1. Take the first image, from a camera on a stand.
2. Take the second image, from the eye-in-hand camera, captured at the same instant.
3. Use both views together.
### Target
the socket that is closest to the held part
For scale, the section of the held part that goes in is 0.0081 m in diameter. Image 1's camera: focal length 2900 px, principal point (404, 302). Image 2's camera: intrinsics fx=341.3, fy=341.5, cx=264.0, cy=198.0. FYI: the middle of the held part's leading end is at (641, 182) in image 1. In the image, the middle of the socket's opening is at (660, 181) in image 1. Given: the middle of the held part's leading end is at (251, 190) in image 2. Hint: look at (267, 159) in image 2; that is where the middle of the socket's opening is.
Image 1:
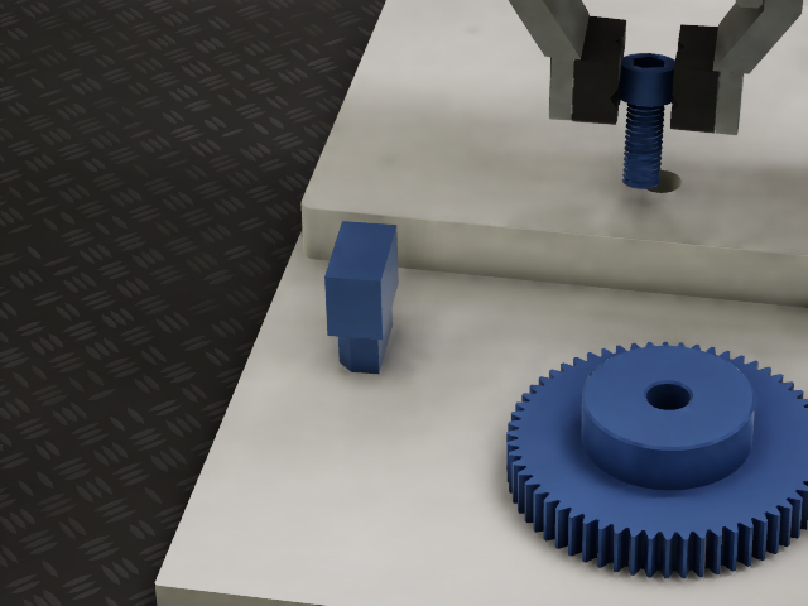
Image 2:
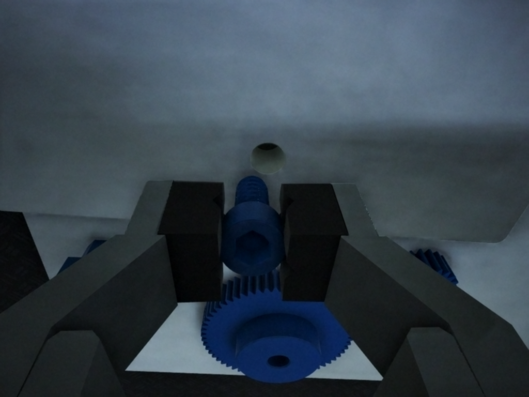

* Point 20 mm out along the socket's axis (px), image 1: (663, 103)
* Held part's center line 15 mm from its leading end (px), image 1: (645, 118)
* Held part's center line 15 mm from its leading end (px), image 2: (252, 217)
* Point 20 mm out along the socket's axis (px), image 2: (269, 206)
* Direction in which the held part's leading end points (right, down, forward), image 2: [-0.04, -0.41, 0.91]
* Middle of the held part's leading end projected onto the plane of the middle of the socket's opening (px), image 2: (252, 182)
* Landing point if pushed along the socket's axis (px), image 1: (640, 198)
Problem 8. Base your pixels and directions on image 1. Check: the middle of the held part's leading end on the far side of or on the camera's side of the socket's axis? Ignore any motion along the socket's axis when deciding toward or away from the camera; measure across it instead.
Camera's side
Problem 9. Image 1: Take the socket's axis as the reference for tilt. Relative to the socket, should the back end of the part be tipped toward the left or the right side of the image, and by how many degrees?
Toward the left side, 1.9 degrees
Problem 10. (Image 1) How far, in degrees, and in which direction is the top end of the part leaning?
1.9° to the right
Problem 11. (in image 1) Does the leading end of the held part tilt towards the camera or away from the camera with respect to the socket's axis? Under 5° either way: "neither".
Towards
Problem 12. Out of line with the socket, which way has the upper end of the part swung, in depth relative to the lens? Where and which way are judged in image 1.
Away from the lens
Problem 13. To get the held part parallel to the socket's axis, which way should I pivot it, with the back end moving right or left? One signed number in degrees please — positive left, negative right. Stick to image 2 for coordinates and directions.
1.5
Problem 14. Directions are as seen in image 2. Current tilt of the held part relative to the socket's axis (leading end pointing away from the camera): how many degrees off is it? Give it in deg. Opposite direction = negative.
11.1
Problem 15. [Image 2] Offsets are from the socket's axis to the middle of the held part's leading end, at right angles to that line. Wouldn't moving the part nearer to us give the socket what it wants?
Yes
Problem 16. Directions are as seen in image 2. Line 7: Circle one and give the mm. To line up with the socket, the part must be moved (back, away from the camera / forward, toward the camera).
Forward, toward the camera, 7.1 mm
